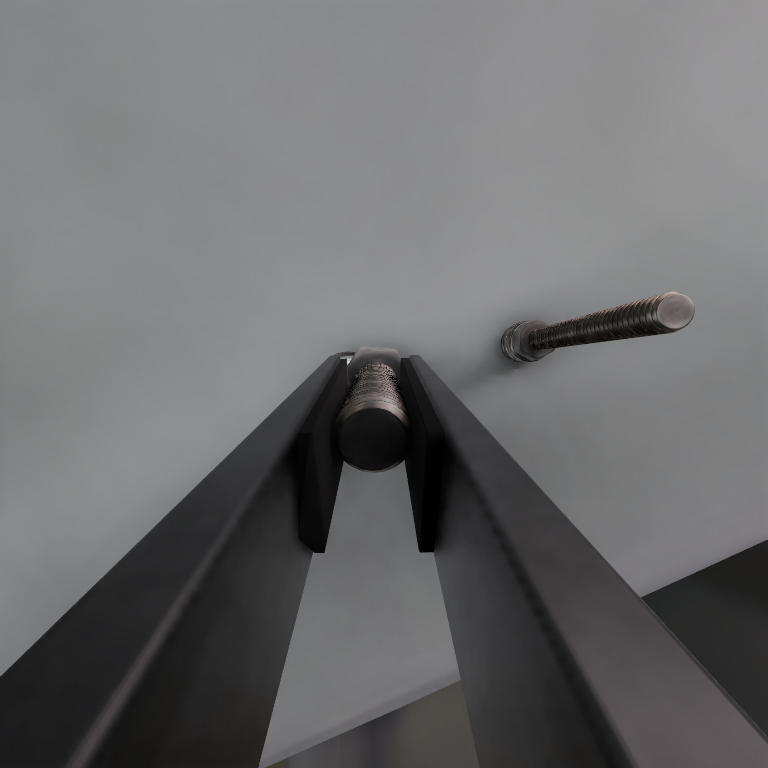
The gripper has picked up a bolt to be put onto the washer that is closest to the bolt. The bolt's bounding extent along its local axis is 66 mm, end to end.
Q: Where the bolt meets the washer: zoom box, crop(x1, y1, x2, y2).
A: crop(220, 250, 470, 500)
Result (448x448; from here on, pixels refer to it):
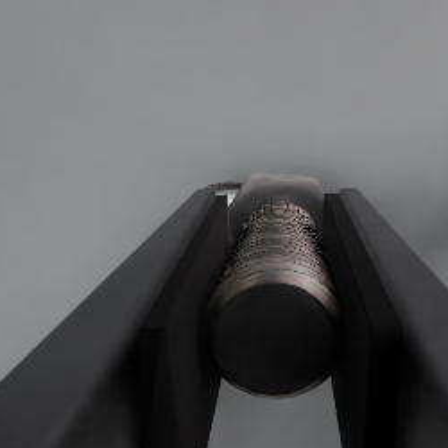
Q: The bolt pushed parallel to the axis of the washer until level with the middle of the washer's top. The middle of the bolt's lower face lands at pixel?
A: (281, 228)
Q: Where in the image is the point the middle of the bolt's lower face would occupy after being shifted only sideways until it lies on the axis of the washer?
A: (226, 247)
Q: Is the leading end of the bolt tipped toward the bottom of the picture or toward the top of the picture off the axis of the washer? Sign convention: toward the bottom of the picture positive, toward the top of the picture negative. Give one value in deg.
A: -10.5
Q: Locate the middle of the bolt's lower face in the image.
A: (279, 228)
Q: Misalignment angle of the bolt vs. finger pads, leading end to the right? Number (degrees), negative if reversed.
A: 0.0
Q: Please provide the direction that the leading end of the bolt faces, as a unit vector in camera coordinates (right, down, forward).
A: [-0.02, -0.24, 0.97]
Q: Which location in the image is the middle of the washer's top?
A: (229, 246)
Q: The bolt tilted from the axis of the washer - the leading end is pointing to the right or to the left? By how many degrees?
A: Left, 4.1°
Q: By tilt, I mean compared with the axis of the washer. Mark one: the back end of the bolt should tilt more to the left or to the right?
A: left
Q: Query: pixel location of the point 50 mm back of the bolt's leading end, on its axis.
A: (276, 295)
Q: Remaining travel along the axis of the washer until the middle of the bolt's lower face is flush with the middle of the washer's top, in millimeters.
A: Hard to tell from nearly end-on: probably 0 to 9 mm. A look from the side would help.
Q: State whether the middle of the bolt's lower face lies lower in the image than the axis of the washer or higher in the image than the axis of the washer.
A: Higher
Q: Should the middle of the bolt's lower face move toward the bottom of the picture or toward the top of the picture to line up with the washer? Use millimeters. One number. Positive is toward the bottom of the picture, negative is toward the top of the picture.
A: 5
